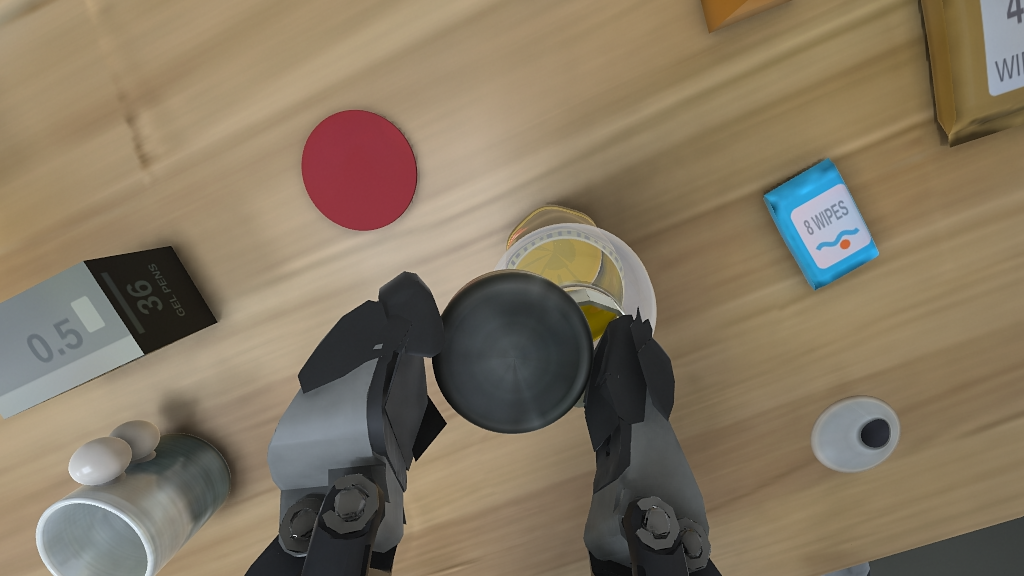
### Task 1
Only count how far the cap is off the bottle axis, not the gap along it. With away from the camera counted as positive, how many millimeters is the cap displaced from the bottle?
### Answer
-10.3 mm

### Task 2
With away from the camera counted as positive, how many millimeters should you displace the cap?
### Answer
10.3 mm

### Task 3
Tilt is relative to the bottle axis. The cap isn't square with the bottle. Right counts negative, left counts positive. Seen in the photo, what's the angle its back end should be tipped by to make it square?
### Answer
6.3°

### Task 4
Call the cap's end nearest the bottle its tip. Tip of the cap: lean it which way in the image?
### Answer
Right

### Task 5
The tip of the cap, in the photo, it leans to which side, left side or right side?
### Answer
left

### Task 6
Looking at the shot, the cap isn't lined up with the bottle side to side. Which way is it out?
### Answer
Left

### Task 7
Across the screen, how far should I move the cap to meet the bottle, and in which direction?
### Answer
21.4 mm to the right

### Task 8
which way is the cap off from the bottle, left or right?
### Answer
left

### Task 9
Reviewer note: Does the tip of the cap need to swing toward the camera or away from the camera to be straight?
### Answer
The tip needs to swing 7.6° toward the camera.

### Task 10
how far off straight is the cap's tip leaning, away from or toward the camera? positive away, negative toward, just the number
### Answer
+7.6°
